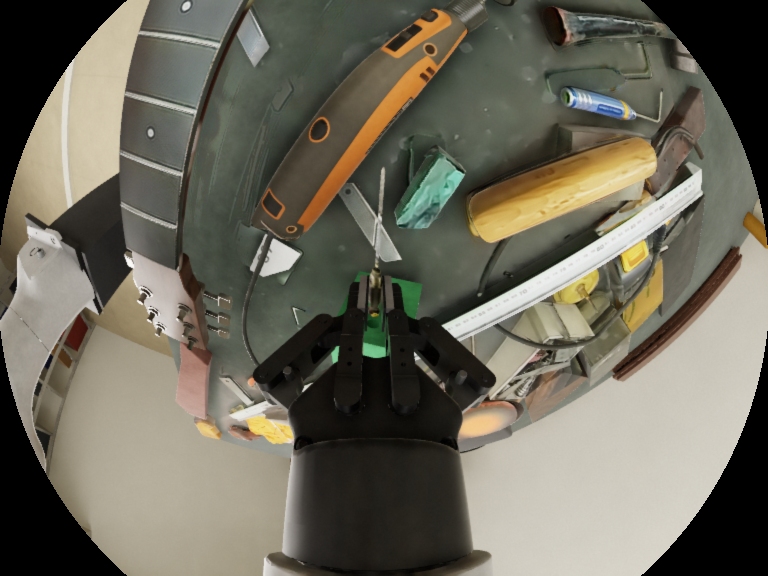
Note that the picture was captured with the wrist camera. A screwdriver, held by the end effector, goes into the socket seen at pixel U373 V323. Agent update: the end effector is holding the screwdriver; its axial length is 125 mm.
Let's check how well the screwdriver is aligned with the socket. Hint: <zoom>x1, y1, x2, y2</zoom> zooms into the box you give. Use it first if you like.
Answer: <zoom>320, 270, 420, 370</zoom>
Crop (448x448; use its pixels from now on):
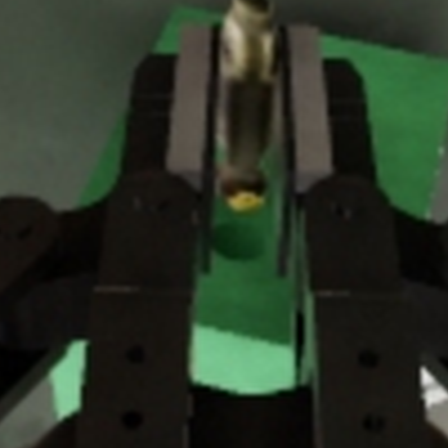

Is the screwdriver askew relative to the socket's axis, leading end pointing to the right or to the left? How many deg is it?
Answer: 0 degrees

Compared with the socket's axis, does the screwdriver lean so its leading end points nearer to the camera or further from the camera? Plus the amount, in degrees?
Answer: 5 degrees further

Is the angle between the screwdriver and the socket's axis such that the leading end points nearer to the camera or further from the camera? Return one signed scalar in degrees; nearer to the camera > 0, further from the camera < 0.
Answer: -5

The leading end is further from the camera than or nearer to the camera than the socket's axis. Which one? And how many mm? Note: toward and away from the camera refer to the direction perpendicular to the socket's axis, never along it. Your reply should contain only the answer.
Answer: 9.6 mm further

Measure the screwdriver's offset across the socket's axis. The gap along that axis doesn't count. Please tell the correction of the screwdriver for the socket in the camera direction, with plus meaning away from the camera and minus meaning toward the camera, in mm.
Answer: -9.6 mm
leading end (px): [240, 197]
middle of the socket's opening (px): [238, 241]
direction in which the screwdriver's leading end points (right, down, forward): [-0.06, 0.67, 0.74]
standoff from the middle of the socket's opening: 1.0 mm
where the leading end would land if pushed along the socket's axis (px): [240, 201]
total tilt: 5 degrees
